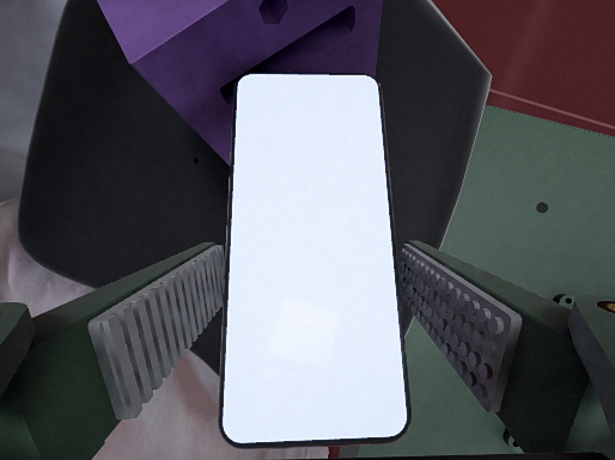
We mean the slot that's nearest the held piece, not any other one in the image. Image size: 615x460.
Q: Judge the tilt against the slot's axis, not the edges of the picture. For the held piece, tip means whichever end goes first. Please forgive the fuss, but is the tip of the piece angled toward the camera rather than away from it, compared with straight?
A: No
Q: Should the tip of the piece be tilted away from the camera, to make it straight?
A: No
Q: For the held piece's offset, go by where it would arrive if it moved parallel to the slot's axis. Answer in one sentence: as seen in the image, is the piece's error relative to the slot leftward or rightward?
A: Its error is rightward.
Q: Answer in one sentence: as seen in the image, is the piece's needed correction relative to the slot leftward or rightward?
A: Its needed correction is leftward.
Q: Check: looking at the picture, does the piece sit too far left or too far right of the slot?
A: Too far right
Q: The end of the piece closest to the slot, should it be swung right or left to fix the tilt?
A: It should be swung left.
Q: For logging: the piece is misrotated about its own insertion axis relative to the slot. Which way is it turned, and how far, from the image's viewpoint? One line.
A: clockwise 11 degrees
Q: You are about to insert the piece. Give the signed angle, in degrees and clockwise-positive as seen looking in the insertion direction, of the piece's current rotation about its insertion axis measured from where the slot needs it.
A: +11°
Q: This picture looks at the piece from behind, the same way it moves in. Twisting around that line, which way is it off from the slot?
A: Clockwise.
